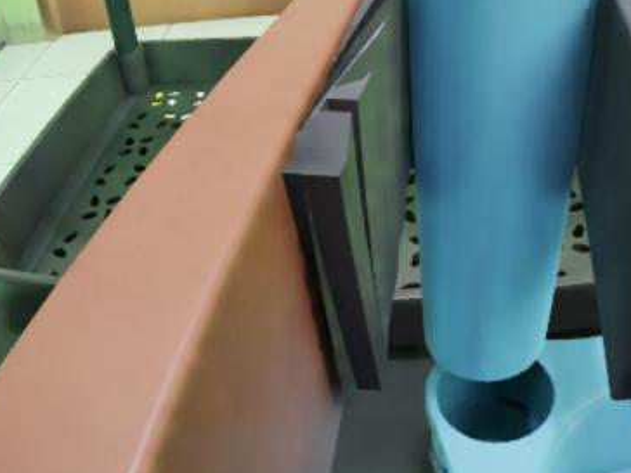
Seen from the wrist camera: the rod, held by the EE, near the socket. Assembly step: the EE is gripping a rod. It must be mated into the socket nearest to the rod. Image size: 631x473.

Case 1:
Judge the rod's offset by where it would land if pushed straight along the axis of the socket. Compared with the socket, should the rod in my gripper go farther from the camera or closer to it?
It should go closer to the camera.
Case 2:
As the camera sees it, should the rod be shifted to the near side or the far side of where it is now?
the near side
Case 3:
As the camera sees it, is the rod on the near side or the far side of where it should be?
the far side
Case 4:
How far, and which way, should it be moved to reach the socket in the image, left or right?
2.3 mm right
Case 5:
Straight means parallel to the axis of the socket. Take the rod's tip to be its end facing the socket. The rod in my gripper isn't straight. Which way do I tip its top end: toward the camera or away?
Toward the camera.
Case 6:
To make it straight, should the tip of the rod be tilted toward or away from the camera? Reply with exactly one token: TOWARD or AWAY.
AWAY
